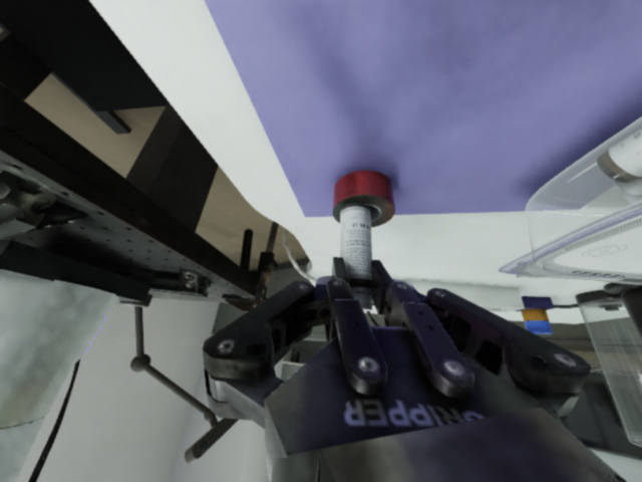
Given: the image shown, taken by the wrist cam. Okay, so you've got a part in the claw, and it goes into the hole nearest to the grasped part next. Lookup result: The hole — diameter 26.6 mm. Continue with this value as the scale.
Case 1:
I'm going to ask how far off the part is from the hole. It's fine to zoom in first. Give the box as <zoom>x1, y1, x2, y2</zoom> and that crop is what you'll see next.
<zoom>280, 120, 470, 310</zoom>
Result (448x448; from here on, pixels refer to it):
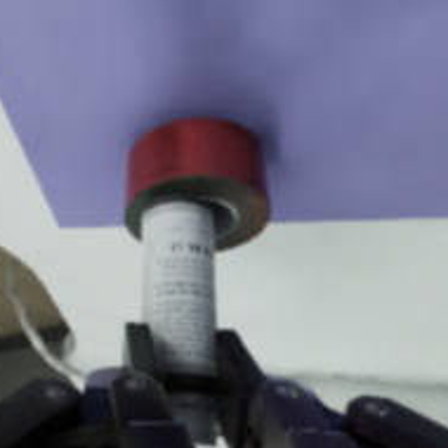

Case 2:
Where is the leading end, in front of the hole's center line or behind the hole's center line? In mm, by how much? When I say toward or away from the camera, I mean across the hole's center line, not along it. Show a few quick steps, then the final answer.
Leading end at (177, 210), hole at (196, 220)
Gap along the axis ≈ 1.8 mm
Pushed straight in, it lands at (177, 206)
Its miss has a component of 14.8 px toward the viewer
Scale that way ≈ 1.55 px/mm
Offset = 14.8 / 1.55 = 9.5 mm
Answer: In front, 9.5 mm
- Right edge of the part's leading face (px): (211, 209)
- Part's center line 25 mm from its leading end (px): (177, 277)
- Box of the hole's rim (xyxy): [158, 199, 234, 239]
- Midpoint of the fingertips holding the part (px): (176, 356)
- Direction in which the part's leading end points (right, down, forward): [0.05, -0.93, 0.37]
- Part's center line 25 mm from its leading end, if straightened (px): (176, 275)
